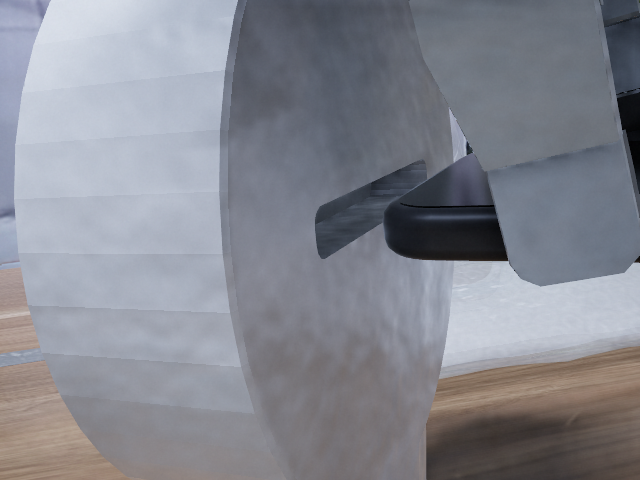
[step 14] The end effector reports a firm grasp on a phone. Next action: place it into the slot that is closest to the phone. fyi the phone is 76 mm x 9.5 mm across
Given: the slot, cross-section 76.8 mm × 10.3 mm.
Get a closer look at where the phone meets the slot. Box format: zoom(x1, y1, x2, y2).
zoom(240, 70, 500, 330)
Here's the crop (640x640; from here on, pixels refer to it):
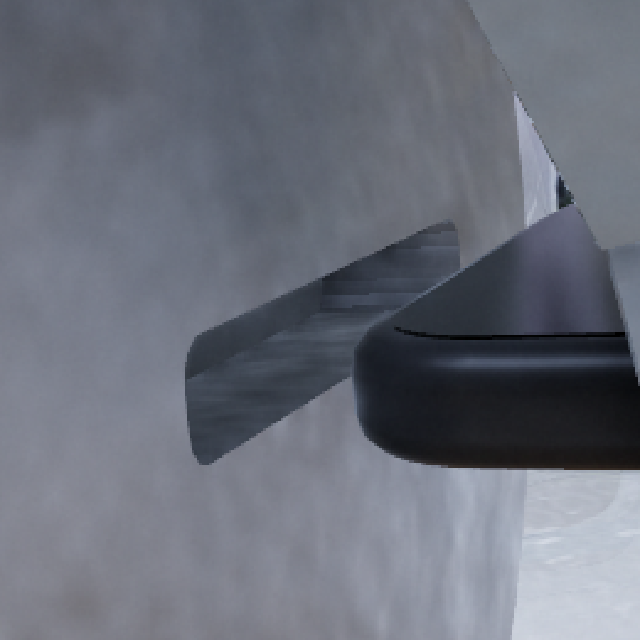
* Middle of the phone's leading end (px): x=460, y=308
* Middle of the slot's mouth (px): x=349, y=320
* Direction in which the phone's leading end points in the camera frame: [-0.91, 0.00, 0.43]
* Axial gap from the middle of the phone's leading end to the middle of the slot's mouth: 12.4 mm
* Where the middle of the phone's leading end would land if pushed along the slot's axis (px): x=327, y=313

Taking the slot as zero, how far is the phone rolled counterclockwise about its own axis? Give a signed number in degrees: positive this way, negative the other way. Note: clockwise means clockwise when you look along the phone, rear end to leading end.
2

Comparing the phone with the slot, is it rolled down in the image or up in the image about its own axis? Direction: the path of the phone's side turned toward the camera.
Down

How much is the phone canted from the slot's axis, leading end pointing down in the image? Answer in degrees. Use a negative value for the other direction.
0

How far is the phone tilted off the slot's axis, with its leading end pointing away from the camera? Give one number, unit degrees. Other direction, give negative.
1

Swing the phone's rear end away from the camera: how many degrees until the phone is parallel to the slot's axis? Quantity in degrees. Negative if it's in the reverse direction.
1

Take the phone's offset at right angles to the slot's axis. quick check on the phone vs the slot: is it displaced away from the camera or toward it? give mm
toward the camera, 6.0 mm

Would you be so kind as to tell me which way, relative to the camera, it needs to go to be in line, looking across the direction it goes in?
Away from the camera
